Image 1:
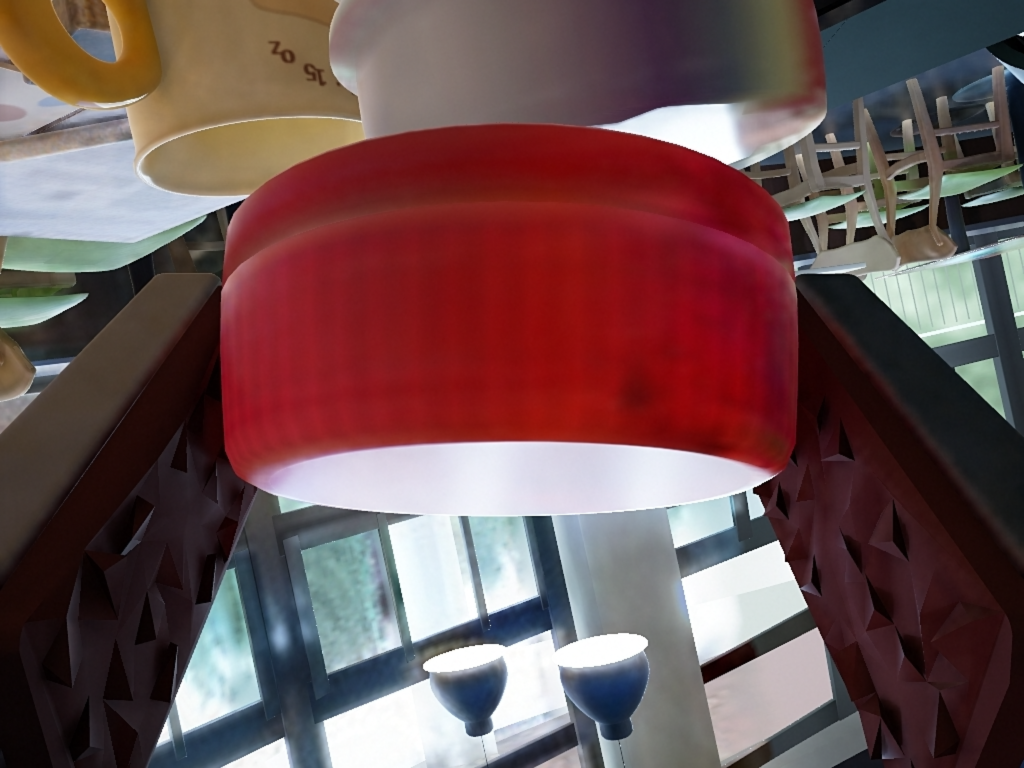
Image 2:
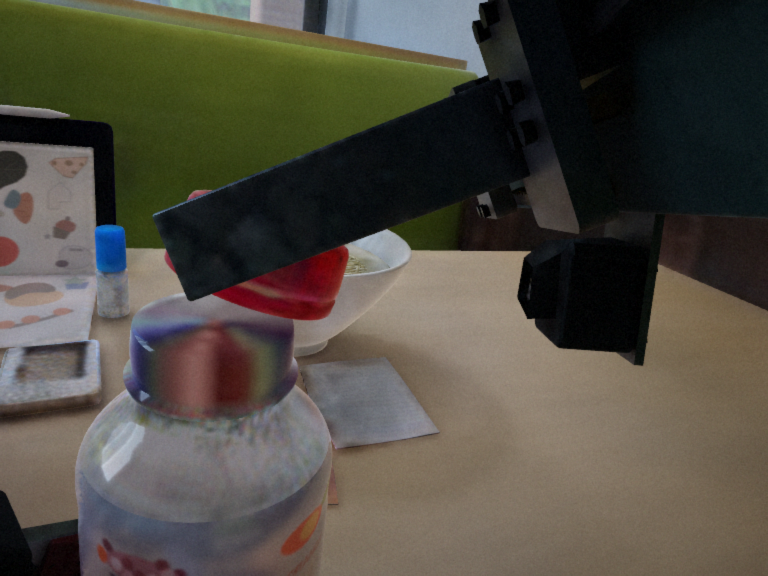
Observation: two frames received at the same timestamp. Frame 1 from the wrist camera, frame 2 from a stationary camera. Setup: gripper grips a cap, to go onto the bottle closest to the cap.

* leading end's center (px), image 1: [508, 263]
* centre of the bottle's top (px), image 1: [602, 173]
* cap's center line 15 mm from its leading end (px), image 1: [510, 457]
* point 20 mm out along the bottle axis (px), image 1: [653, 412]
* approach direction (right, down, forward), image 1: [-0.21, -0.98, 0.01]
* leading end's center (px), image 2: [250, 284]
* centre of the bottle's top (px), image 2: [216, 320]
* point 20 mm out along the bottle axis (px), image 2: [218, 237]
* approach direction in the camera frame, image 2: [-0.14, 0.92, 0.36]
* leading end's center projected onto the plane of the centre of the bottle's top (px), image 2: [249, 307]
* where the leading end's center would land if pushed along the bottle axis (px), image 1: [491, 182]
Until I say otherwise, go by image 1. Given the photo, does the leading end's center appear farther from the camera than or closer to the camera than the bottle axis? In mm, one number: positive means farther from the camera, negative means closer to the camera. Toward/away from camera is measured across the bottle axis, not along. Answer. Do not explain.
-6.0
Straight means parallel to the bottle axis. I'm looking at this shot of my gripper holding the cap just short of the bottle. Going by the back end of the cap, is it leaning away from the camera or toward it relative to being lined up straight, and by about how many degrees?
Toward the camera, 15°
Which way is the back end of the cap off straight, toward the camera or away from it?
Toward the camera, by 15°.
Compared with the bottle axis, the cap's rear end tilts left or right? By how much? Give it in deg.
left, 10 degrees
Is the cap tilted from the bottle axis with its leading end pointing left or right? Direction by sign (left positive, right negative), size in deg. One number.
-10
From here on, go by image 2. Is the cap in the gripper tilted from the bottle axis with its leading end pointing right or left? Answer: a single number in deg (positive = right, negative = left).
-17
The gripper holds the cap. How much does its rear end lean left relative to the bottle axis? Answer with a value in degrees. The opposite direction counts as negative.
-17
